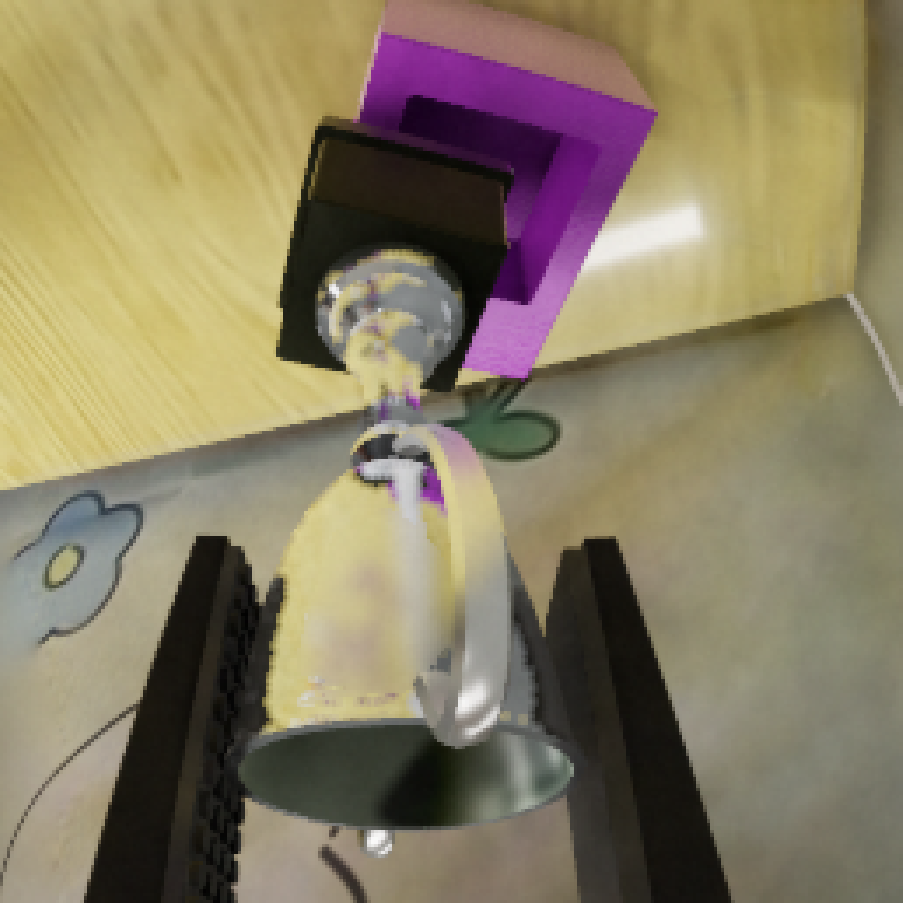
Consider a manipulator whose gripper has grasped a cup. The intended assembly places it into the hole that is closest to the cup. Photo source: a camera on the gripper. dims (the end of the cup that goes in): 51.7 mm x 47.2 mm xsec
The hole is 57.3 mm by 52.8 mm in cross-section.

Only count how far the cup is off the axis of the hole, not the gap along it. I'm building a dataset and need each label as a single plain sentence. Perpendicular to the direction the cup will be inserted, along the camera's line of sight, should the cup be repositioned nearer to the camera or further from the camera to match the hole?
It should be repositioned further from the camera.
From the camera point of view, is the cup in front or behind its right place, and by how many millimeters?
In front, 4.9 mm
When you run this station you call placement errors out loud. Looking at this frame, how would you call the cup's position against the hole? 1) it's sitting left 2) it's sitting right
1
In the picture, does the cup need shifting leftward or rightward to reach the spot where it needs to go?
It needs shifting rightward.
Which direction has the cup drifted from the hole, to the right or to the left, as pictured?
It has drifted to the left.
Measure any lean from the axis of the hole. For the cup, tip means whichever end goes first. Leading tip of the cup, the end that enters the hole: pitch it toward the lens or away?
Toward the lens
